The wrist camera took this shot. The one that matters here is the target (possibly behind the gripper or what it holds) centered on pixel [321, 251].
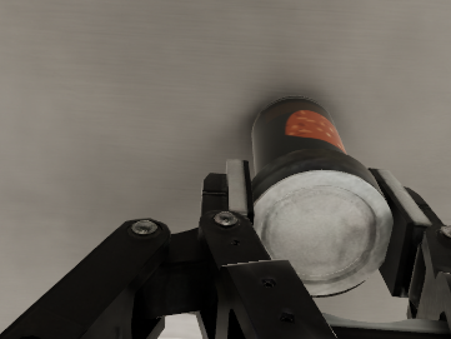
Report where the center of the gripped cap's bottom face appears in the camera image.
(311, 210)
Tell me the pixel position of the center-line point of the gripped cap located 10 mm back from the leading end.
(317, 230)
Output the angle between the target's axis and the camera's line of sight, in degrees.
40°
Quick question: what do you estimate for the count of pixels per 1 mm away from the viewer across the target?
2.4
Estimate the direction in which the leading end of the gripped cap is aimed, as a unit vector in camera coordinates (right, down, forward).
[0.02, -0.39, 0.92]
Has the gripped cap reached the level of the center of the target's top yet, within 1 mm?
No
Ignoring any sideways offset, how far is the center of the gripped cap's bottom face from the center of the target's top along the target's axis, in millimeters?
13.0 mm
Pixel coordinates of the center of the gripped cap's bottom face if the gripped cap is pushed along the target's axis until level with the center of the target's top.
(305, 186)
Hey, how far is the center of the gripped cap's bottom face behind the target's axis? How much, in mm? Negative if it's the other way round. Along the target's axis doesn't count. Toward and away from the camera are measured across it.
-26.6
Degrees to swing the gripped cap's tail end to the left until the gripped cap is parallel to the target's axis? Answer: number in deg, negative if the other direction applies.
1
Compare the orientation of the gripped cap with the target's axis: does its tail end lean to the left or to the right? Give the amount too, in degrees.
Right, 1°
